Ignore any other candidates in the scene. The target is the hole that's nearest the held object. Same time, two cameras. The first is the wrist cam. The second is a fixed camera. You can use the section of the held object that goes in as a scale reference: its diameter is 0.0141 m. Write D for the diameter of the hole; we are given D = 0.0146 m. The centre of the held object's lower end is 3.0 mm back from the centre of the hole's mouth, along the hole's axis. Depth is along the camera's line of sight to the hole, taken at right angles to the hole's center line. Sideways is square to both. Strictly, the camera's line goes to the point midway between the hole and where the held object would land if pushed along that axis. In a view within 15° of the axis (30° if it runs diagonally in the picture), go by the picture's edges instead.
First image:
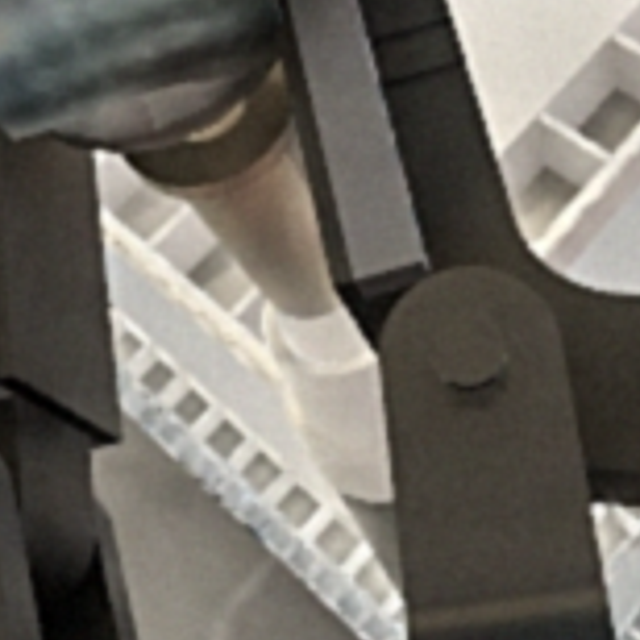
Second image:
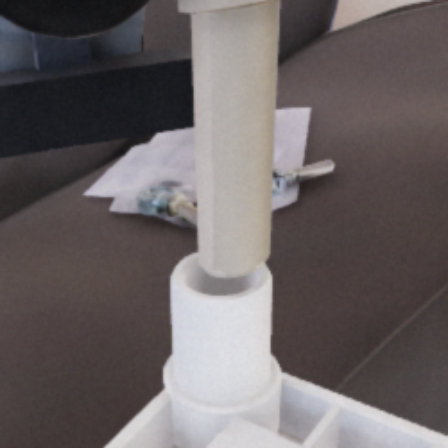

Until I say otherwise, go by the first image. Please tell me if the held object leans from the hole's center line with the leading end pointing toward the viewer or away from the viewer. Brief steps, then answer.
If it were straight, the held object would be seen about 28° from end-on
It's seen about 22° from end-on
Its rear end leans 28 - 22 = 6° toward the viewer, so its leading end points away from the viewer
=> away
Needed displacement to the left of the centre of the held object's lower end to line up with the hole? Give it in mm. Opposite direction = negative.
-0.6
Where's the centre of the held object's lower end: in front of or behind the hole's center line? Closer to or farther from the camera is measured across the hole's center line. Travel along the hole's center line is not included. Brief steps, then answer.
The first image: leading end at [315, 277], hole at [333, 308]
The second image: leading end at [233, 268], hole at [220, 272]
Let g be the gap along the axis, d the offset away from the first image's camera, and s the offset to the right in the first image
s ≈ -0.6 mm
In the first image it looks 4.7 mm out along the axis: 0.45 g + 0.89 d = 4.7
In the second image it looks 0.9 mm out along the axis: 0.83 g - 0.47 d - 0.3 s = 0.9
Solving: g = 3.0 mm, d = 3.8 mm
=> behind
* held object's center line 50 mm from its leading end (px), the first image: [224, 109]
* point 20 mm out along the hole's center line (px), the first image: [304, 239]
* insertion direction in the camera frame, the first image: [0.14, 0.55, 0.82]
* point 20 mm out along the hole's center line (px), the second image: [219, 182]
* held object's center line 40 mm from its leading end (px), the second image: [225, 54]
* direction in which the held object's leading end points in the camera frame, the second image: [0.13, 0.86, 0.49]
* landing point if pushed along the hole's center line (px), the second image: [233, 280]
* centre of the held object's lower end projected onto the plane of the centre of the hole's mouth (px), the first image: [320, 287]
